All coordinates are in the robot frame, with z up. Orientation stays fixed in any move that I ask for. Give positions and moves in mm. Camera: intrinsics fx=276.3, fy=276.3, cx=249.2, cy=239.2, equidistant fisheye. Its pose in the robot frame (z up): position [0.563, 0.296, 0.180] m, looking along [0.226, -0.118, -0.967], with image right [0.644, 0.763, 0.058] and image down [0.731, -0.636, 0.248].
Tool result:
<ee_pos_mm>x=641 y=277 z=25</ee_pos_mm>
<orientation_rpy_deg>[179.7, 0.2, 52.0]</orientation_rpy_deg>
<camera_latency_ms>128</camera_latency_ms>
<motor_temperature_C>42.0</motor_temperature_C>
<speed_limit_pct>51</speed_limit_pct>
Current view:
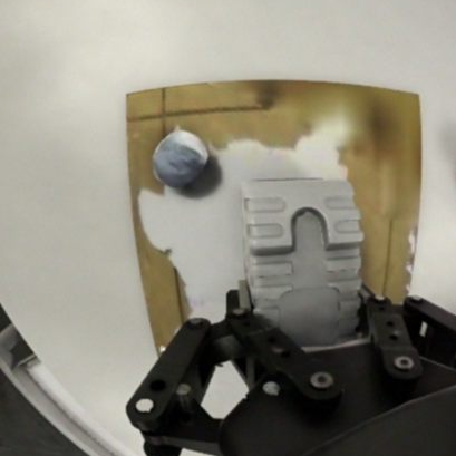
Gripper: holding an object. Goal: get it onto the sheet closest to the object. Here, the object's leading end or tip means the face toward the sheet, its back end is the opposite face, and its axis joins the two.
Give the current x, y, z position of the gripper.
x=641 y=277 z=25
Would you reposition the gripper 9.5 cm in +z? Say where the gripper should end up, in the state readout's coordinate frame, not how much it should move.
x=641 y=277 z=120
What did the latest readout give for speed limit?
51%
